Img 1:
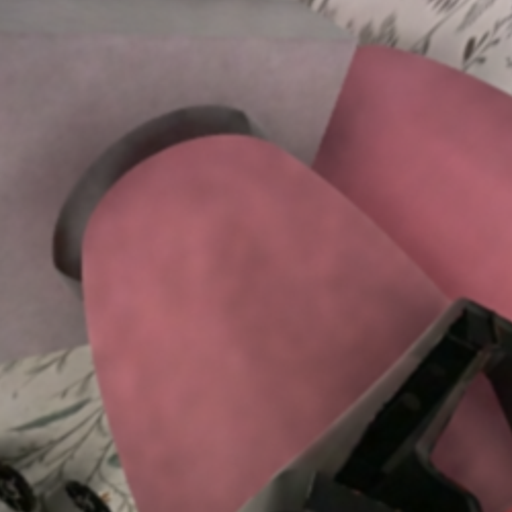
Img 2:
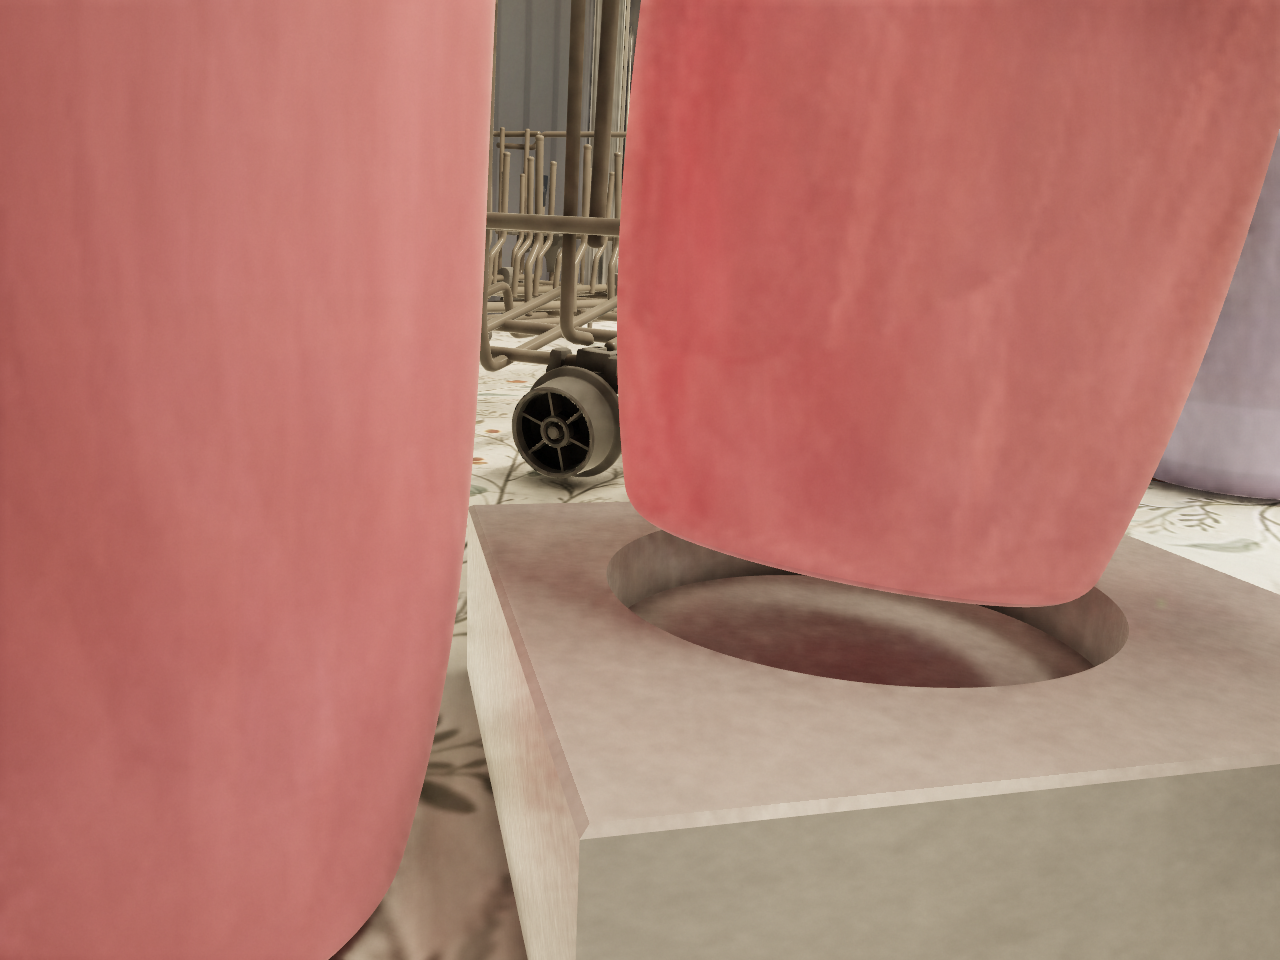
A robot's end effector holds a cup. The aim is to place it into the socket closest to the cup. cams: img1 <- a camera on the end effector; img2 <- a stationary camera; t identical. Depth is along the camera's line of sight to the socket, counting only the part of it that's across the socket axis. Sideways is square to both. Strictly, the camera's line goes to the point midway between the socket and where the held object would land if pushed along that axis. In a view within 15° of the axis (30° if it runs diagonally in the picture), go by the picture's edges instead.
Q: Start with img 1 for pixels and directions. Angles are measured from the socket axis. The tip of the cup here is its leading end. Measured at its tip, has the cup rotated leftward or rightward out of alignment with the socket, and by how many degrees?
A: Rightward, 10°

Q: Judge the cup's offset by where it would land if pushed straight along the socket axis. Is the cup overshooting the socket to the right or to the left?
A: right

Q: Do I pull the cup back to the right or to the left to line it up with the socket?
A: left

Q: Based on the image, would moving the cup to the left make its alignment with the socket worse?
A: No
